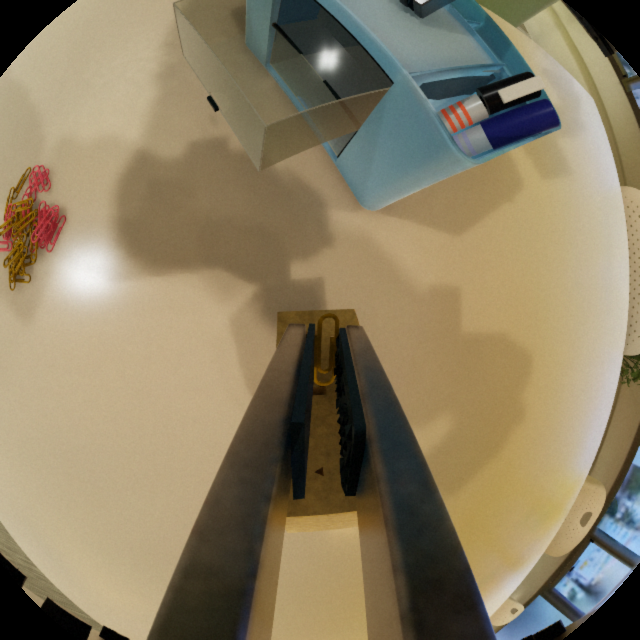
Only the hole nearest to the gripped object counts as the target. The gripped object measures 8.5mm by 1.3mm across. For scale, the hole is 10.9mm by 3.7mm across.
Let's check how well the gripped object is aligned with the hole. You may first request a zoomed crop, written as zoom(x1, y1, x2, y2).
zoom(260, 300, 370, 410)
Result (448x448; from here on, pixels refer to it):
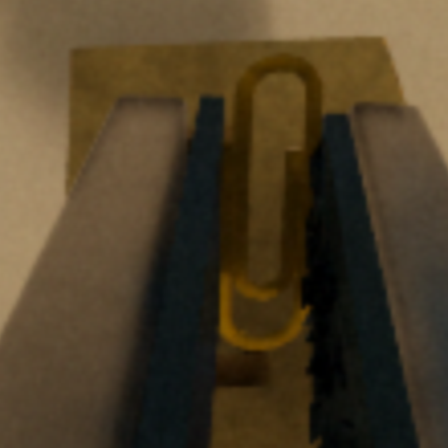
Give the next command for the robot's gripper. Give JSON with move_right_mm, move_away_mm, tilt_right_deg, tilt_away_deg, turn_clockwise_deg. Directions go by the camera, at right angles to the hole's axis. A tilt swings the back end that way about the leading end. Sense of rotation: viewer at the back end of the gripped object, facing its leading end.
{"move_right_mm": -4.3, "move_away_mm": -0.8, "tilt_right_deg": 1, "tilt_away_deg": -11, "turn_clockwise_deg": 2}
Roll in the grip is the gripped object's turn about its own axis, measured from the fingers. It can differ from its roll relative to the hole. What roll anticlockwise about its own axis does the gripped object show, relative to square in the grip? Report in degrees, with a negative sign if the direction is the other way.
9
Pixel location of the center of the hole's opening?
(212, 372)
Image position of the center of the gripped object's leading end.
(260, 348)
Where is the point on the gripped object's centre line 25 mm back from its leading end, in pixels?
(270, 106)
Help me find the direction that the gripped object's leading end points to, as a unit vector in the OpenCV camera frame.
[-0.02, 0.88, 0.47]
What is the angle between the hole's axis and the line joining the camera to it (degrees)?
36°
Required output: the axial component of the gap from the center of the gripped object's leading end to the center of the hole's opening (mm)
2.8 mm
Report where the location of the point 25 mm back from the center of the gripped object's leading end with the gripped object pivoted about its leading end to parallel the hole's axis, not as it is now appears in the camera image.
(273, 144)
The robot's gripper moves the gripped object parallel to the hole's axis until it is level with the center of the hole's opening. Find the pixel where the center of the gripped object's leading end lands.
(259, 366)
